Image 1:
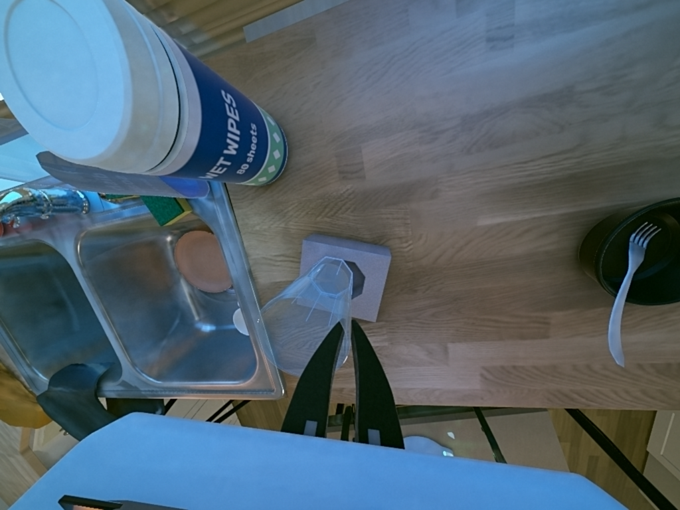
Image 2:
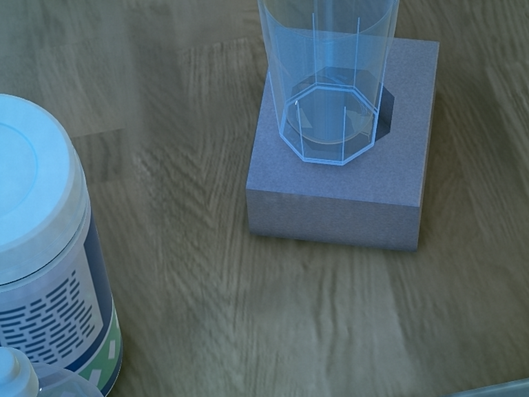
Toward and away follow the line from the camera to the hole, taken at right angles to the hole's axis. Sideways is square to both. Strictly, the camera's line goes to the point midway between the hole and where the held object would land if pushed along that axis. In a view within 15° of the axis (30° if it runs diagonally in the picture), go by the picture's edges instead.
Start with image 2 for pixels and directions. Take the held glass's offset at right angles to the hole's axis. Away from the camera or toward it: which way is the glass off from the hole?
toward
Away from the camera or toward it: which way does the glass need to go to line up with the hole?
away
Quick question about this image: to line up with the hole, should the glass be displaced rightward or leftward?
It should be displaced rightward.
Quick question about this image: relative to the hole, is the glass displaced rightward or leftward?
It's displaced leftward.
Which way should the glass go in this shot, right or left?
It should go right.
